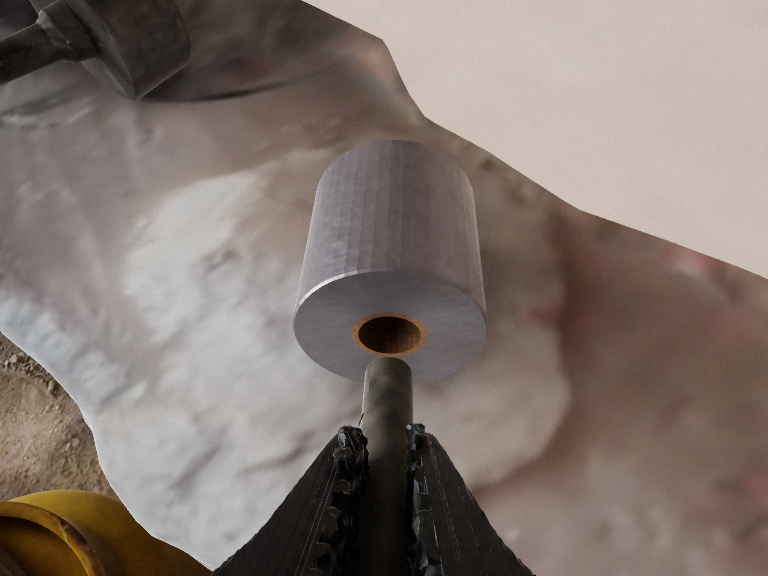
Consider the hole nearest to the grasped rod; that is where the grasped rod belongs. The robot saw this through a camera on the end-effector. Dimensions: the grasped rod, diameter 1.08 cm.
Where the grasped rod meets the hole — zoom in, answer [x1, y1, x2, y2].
[230, 286, 520, 576]
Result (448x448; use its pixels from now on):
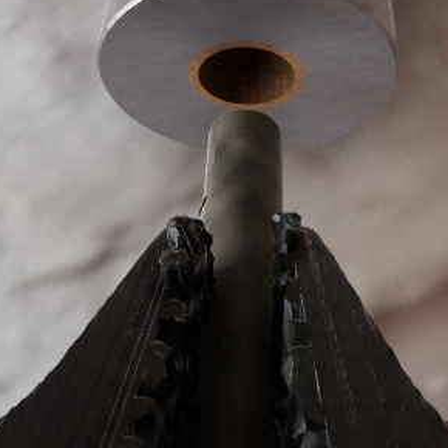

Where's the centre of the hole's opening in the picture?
(246, 77)

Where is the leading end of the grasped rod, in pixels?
(245, 134)

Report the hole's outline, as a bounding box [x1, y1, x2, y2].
[198, 47, 295, 104]

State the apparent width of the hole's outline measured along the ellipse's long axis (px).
97

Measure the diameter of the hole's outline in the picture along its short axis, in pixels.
57

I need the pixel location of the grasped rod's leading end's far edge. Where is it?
(244, 160)

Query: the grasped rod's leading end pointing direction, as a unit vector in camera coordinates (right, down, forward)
[0.03, -0.57, 0.82]

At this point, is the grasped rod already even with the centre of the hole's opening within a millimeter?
no

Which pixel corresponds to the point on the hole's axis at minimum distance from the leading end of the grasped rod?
(244, 135)

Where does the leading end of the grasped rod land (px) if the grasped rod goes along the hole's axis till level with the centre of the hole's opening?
(247, 75)

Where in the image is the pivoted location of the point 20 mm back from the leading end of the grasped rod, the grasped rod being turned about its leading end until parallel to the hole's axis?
(240, 262)

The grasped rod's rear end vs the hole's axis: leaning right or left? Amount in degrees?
0°

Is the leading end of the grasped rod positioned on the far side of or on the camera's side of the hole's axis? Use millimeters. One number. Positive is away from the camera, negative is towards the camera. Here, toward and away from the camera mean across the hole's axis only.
0

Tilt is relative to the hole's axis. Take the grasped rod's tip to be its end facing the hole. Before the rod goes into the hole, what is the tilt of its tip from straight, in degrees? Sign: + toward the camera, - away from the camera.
-14°

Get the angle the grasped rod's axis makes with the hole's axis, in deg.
14
